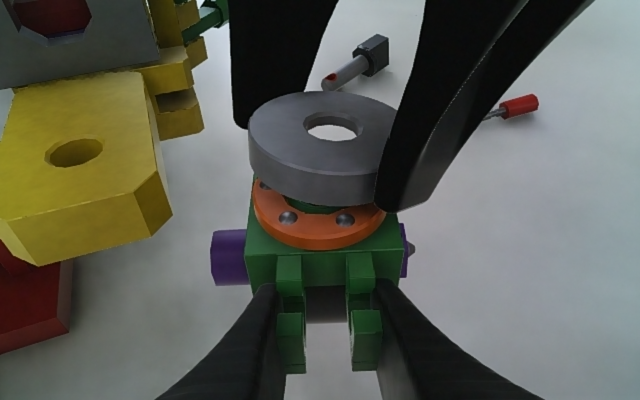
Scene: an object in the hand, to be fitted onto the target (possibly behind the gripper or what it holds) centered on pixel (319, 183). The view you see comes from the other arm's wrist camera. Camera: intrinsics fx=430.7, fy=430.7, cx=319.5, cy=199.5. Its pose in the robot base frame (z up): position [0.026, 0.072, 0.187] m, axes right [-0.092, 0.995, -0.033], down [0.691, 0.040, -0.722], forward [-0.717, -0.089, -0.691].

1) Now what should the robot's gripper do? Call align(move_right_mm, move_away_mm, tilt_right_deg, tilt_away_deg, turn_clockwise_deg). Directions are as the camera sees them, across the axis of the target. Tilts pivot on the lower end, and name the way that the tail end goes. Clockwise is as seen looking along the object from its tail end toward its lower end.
align(-3.2, -5.9, -6, -6, 0)
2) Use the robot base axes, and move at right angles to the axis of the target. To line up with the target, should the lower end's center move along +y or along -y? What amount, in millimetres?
-y, 3 mm
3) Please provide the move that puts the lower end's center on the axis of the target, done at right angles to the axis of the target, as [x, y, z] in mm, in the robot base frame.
[6.2, -2.6, 0.0]
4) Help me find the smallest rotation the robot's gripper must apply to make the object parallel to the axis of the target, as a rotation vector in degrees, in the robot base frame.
[5, 6, 0]
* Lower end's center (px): [330, 157]
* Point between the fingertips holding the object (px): [321, 157]
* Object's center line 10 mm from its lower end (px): [332, 126]
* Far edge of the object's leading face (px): [327, 119]
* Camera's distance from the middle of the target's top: 12.5 cm
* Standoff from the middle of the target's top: 5 mm
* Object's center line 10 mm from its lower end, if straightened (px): [329, 128]
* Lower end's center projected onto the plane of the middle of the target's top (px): [330, 170]
